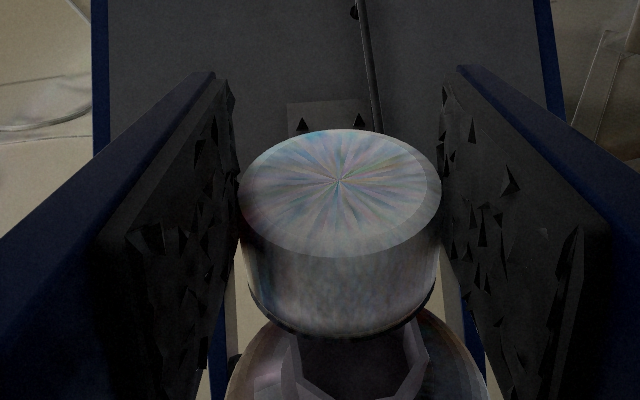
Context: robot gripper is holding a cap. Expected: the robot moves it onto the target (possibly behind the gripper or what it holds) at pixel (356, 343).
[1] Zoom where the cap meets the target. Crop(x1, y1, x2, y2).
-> crop(210, 90, 520, 400)
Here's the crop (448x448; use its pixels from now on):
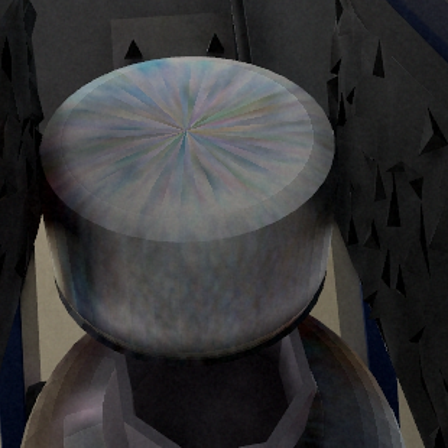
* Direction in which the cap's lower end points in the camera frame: [0.05, 0.76, 0.64]
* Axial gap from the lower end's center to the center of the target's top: 18.1 mm
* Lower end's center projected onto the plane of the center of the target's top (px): (190,324)
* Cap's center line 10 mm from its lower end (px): (186,190)
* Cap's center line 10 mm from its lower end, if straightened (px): (187,204)
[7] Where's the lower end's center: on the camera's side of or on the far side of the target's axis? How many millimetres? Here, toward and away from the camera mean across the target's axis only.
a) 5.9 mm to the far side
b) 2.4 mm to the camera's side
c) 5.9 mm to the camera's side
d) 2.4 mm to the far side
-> a
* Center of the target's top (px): (211,365)
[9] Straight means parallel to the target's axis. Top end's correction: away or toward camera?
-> toward
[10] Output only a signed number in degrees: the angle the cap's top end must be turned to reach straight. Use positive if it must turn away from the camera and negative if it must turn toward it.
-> -11
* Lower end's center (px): (189,253)
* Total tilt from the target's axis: 11°
